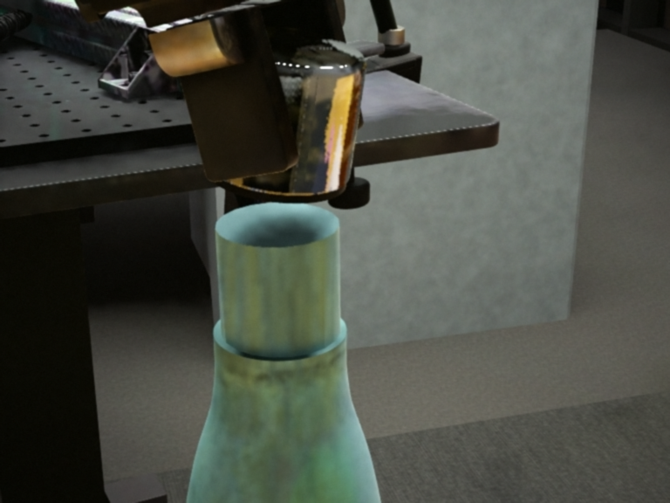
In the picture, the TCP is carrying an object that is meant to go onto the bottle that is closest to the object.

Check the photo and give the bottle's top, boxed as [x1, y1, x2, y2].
[215, 201, 339, 246]
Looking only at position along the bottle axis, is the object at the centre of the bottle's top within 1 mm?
No
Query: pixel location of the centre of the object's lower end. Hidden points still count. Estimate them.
x=275, y=176
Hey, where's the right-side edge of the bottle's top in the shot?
x=340, y=221
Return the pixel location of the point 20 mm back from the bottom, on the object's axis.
x=283, y=101
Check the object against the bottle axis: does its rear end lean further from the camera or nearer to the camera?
Nearer
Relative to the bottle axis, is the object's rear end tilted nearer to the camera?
Yes
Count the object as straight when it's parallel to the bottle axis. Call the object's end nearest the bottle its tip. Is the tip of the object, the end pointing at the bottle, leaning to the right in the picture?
No
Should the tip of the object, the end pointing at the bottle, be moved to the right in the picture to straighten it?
Yes
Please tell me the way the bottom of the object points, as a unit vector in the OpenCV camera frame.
[-0.12, 0.90, 0.42]
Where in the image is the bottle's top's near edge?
x=277, y=246
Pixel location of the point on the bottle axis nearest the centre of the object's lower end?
x=276, y=176
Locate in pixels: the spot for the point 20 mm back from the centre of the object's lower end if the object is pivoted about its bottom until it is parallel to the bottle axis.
x=273, y=99
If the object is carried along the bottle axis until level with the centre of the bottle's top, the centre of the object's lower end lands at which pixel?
x=276, y=223
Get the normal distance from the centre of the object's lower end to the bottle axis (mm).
0.3
